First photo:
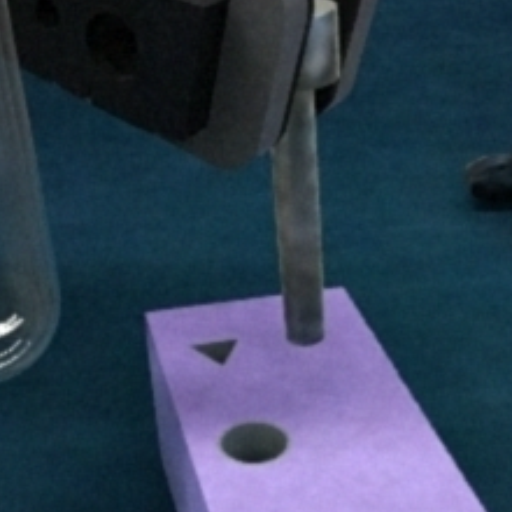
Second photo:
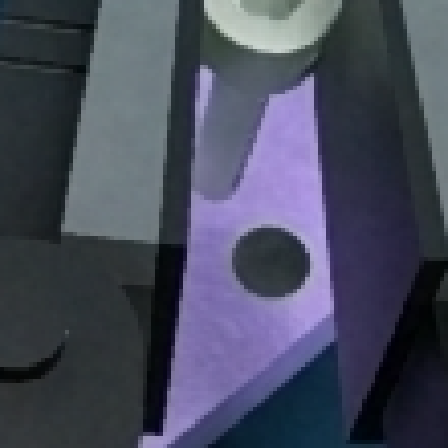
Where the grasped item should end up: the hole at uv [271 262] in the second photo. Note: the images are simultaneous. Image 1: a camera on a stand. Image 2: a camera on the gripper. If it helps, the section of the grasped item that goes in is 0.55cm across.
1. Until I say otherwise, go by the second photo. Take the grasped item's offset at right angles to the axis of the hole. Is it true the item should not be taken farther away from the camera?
Yes
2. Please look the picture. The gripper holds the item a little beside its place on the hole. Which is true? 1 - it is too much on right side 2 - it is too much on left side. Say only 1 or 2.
2
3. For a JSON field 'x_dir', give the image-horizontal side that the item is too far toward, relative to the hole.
left
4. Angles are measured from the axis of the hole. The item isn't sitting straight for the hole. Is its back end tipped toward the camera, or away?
Toward
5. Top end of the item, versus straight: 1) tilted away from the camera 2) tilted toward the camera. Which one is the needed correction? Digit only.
1
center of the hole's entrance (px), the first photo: [254, 442]
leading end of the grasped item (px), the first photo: [305, 337]
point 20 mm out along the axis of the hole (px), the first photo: [249, 320]
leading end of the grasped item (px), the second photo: [214, 179]
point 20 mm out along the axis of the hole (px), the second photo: [299, 195]
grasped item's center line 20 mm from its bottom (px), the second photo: [236, 104]
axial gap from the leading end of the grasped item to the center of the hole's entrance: 14 mm
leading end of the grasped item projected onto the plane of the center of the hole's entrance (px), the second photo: [202, 227]
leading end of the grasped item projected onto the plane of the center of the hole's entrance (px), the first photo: [305, 419]
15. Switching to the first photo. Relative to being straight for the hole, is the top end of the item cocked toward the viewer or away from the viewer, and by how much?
Away from the viewer, 2°
